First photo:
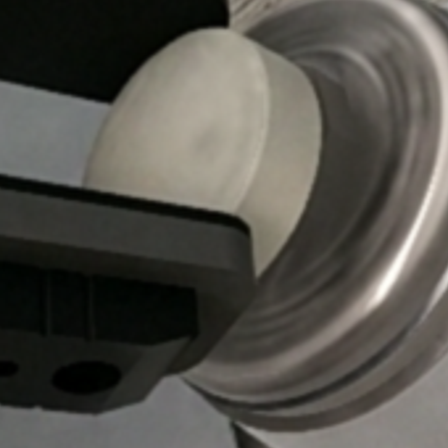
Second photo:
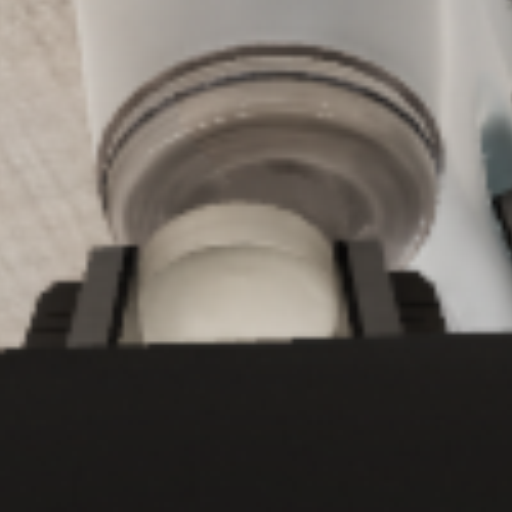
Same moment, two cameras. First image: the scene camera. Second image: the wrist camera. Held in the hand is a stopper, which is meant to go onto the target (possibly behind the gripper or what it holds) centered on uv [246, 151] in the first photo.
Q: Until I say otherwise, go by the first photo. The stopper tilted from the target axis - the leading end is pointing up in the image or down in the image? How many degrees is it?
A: Up, 4°
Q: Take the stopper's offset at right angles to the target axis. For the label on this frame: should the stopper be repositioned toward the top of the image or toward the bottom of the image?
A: Top
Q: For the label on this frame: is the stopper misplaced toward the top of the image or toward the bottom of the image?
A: Bottom
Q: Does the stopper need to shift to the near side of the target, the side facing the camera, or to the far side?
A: far
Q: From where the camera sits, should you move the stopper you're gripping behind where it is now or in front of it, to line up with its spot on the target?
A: Behind
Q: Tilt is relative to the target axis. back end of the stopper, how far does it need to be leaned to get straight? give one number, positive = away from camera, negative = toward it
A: -3°
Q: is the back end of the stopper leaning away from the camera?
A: yes
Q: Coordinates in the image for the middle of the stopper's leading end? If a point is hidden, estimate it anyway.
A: x=223, y=180
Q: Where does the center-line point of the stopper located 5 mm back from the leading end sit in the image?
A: x=189, y=164
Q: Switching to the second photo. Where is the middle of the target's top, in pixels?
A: x=275, y=253
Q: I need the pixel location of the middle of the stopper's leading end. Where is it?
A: x=237, y=275
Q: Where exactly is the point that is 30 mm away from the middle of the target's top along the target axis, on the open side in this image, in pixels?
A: x=285, y=418
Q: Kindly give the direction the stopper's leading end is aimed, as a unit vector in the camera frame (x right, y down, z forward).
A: [-0.05, -0.68, 0.73]
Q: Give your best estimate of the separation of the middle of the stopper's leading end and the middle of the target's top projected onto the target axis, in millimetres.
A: 4.2 mm
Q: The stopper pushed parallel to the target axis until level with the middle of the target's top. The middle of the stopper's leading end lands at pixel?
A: x=236, y=254
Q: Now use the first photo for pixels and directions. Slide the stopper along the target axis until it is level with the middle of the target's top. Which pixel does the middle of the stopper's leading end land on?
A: x=248, y=194
